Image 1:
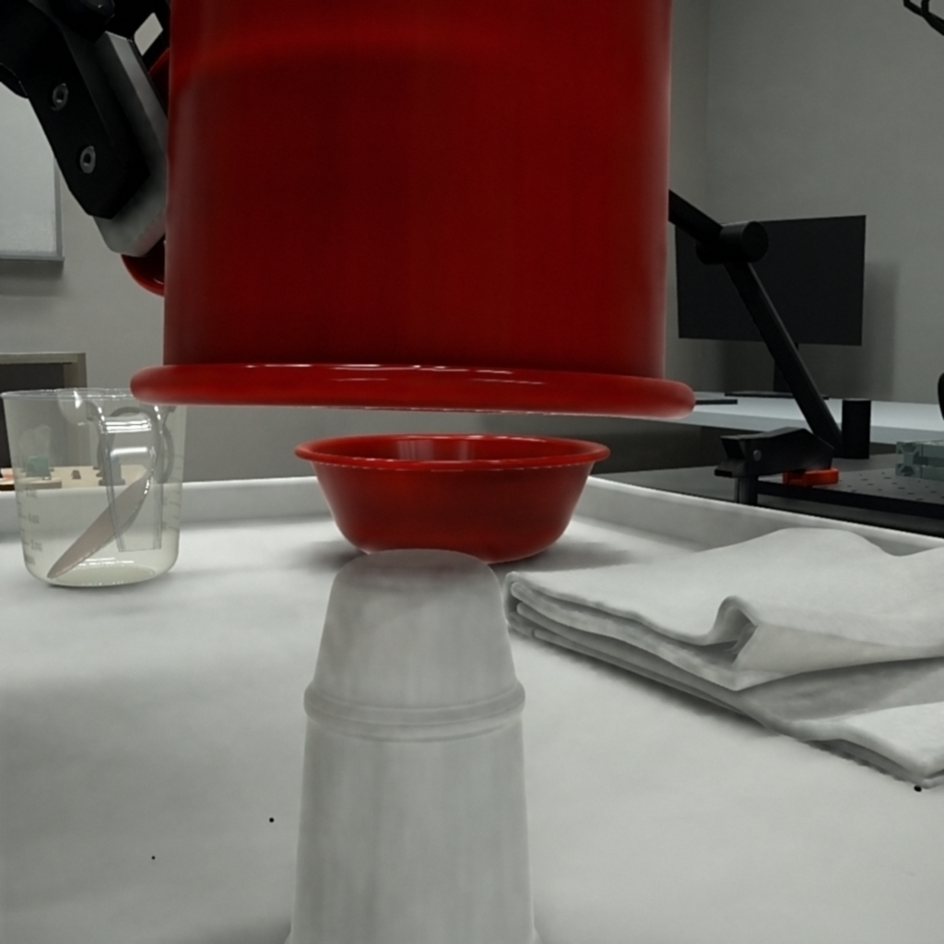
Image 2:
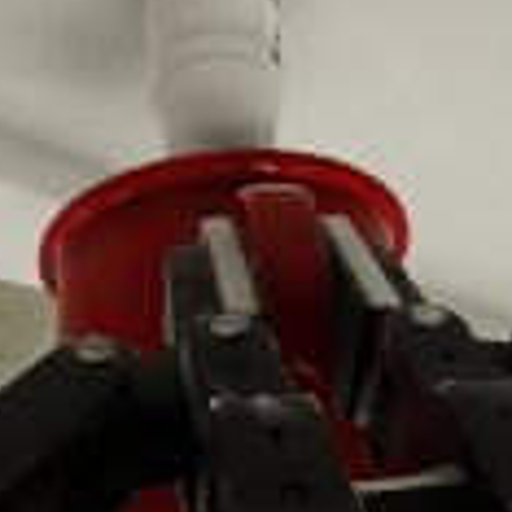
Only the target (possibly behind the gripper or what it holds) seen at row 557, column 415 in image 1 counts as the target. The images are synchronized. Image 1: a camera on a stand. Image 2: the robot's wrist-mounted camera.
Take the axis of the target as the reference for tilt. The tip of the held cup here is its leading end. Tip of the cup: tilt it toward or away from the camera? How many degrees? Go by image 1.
Away, 3°
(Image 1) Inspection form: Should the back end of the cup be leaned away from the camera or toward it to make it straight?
The back end should be leaned 3° toward the camera.
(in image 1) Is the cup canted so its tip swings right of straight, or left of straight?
Left
